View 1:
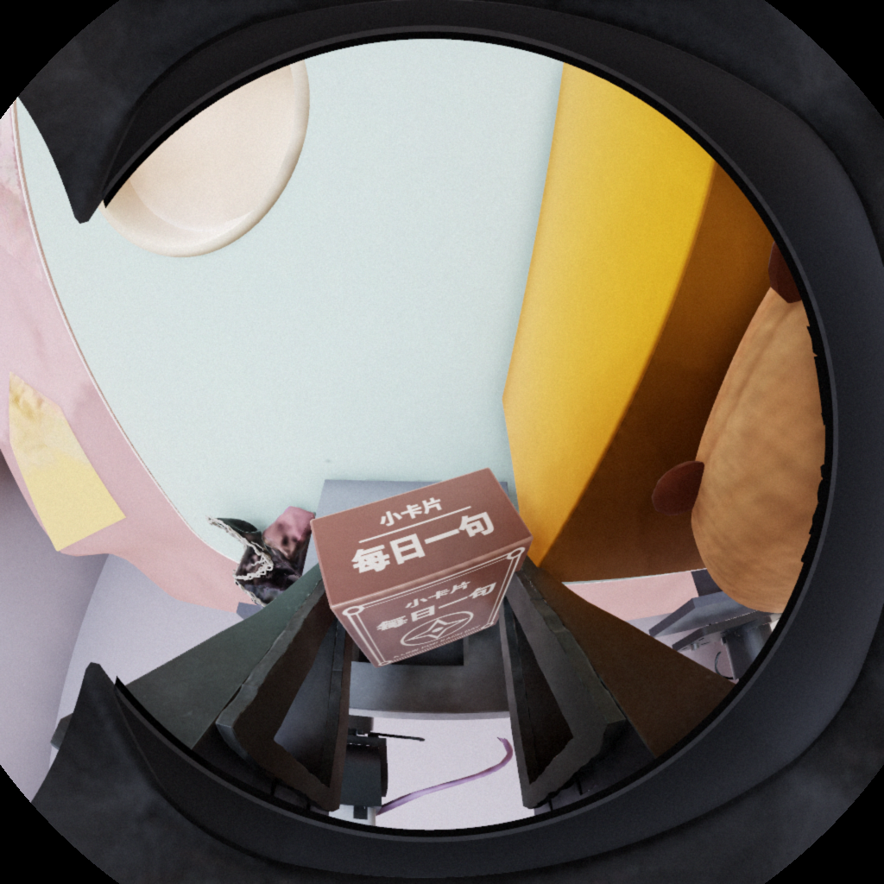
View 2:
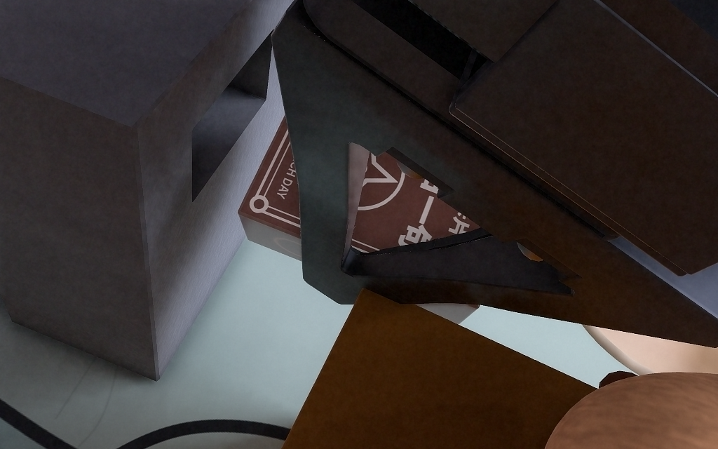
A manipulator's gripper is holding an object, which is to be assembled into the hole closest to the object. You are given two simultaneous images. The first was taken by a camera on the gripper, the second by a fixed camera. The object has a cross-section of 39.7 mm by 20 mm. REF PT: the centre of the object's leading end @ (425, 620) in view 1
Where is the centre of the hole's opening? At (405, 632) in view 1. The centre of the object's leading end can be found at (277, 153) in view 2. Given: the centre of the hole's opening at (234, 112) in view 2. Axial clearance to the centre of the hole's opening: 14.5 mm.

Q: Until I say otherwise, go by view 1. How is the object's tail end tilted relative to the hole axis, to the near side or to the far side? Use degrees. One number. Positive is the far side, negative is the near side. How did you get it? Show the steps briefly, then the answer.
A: Leading end at (425, 620)
50 mm back along its center line: (419, 543)
If it were straight, that would be at (418, 542)
The difference has a component of 0.8 px to the near side
At about 4.31 px/mm, that's 0.8 / 4.31 = 0.2 mm
Its tail end leans asin(0.2 / 50) = 0° that way
=> 0
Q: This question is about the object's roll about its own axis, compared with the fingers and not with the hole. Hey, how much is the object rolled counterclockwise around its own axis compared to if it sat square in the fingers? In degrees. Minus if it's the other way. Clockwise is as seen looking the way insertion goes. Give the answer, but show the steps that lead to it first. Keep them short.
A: Across its leading end, its midline runs from (365, 639) to (483, 598)
Square in the fingers, that would run from (362, 619) to (488, 617)
So it's rolled about 20° counterclockwise
=> +20
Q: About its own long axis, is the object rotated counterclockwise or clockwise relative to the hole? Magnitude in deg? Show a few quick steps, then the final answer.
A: Across its leading end, its midline runs from (365, 639) to (483, 598)
Matched to the hole, that would run from (362, 617) to (488, 619)
So it's rolled about 22° counterclockwise
=> 22 degrees counterclockwise
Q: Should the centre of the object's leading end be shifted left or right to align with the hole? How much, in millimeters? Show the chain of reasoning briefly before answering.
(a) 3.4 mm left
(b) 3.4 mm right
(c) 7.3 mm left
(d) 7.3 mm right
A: Leading end at (425, 620), hole at (405, 632)
Gap along the axis ≈ 14.5 mm
Pushed straight in, it lands at (426, 632)
Its miss has a component of 21.0 px right
Scale that way ≈ 2.88 px/mm
Offset = 21.0 / 2.88 = 7.3 mm
=> c
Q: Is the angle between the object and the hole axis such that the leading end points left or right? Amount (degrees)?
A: 0 degrees
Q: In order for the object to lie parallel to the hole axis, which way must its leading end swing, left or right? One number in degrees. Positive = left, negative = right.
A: 0
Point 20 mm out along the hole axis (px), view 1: (400, 614)
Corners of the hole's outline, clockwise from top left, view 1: (348, 599), (467, 602), (469, 665), (340, 660)
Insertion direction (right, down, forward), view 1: [-0.01, 0.71, 0.71]
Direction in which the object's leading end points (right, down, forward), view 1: [-0.01, 0.71, 0.71]
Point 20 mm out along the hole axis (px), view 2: (310, 141)
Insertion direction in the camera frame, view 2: [-0.93, -0.36, 0.06]
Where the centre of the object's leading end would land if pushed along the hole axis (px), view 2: (220, 131)
